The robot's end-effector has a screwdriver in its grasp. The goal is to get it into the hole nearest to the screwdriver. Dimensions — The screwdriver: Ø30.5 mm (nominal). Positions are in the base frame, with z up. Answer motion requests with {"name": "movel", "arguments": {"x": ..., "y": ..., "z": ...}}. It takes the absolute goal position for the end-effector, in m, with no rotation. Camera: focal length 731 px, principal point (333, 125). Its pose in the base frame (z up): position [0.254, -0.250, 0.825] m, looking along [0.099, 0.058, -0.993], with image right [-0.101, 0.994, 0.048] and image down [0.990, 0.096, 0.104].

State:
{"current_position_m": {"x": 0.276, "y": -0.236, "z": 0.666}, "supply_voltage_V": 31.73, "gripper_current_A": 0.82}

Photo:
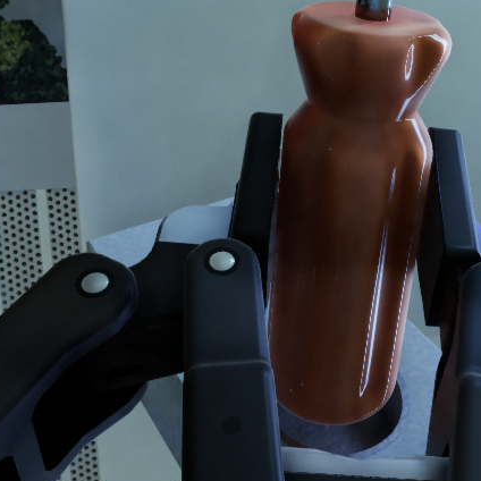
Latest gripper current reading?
0.82 A
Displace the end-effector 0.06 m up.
{"name": "movel", "arguments": {"x": 0.276, "y": -0.236, "z": 0.726}}
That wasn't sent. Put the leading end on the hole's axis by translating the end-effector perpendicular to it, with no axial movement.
{"name": "movel", "arguments": {"x": 0.276, "y": -0.234, "z": 0.666}}
